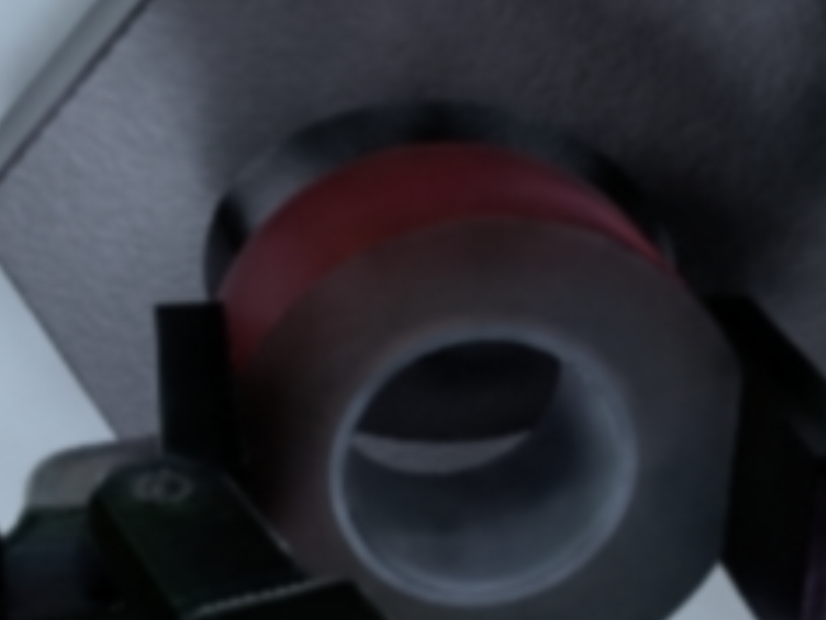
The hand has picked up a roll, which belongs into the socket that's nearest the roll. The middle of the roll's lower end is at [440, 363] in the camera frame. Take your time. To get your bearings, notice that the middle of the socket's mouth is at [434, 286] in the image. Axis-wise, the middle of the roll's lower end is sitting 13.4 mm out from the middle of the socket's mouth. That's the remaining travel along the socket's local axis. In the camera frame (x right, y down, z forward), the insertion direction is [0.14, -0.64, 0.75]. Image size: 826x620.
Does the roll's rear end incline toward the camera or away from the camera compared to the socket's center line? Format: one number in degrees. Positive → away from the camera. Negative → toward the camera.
-20.2
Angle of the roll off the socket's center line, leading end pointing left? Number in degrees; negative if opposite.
10.2
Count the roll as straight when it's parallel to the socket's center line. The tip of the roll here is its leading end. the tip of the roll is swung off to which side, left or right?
left
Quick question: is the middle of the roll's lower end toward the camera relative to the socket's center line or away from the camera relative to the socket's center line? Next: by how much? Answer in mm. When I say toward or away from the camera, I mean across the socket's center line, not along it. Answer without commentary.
toward, 0.6 mm
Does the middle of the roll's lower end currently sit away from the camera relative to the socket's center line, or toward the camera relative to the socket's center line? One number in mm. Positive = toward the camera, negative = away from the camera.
0.6
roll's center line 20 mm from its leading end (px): [476, 446]
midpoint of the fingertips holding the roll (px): [443, 374]
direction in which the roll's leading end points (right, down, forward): [-0.02, -0.34, 0.94]
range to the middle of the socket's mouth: 19.0 cm
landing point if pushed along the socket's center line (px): [441, 282]
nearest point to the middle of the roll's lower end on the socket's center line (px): [432, 366]
